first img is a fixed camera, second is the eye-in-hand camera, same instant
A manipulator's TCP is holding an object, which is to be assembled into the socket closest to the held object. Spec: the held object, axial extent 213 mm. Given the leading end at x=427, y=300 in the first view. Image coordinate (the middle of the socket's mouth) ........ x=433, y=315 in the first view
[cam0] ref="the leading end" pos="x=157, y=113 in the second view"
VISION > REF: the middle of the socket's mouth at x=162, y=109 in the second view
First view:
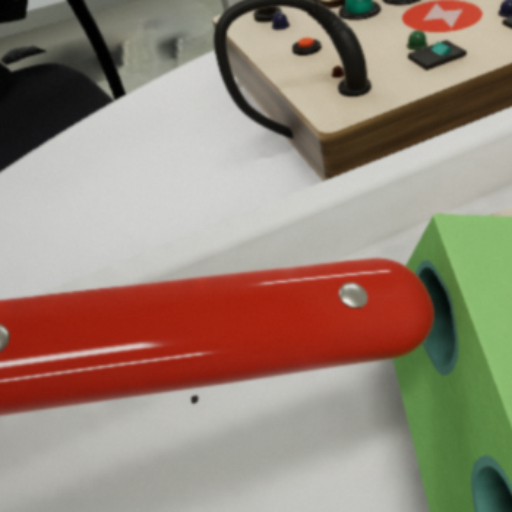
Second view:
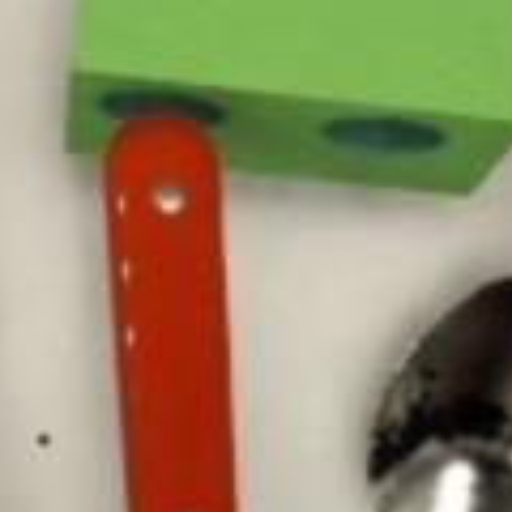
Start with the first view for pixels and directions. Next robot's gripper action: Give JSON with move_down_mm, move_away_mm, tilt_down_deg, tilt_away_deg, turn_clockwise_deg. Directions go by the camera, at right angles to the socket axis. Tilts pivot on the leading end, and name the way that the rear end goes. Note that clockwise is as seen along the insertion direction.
{"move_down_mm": 2.8, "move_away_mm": 2.8, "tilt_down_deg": -6, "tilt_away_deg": 6, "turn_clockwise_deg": 0}
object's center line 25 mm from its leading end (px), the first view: x=298, y=316
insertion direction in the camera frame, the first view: [0.96, 0.02, 0.27]
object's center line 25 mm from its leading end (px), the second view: x=166, y=260
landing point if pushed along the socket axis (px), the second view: x=158, y=99
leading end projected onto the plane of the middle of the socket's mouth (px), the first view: x=439, y=300
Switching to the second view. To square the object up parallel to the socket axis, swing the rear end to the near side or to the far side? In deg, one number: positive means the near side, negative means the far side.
-1
